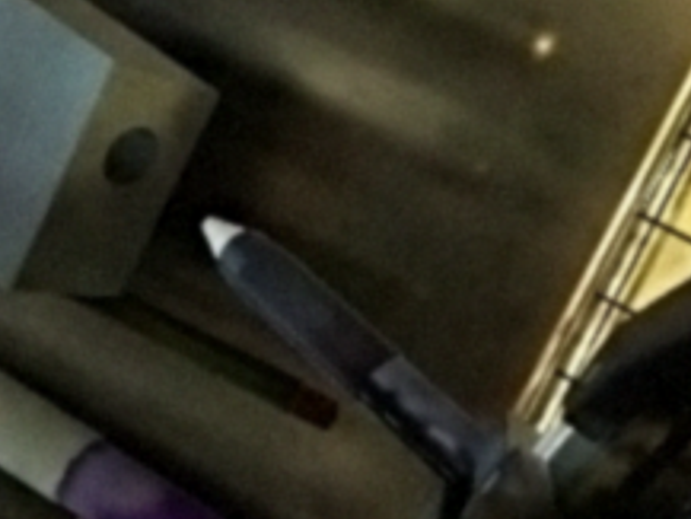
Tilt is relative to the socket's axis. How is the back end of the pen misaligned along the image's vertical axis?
Tilted down
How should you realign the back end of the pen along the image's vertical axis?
Tilt it up
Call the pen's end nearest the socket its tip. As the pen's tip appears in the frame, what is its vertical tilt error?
Tip tilted up
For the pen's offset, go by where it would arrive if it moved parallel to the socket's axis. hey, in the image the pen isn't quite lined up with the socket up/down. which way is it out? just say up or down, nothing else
down
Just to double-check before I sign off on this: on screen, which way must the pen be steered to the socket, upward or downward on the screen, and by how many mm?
Upward, 1.0 mm
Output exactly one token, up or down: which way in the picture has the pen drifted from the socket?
down
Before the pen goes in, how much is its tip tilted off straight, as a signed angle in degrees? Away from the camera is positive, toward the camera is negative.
-4°
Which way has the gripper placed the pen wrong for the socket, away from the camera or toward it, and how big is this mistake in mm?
Away from the camera, 2.2 mm.
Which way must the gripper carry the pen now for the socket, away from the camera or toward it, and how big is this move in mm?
Toward the camera, 2.2 mm.
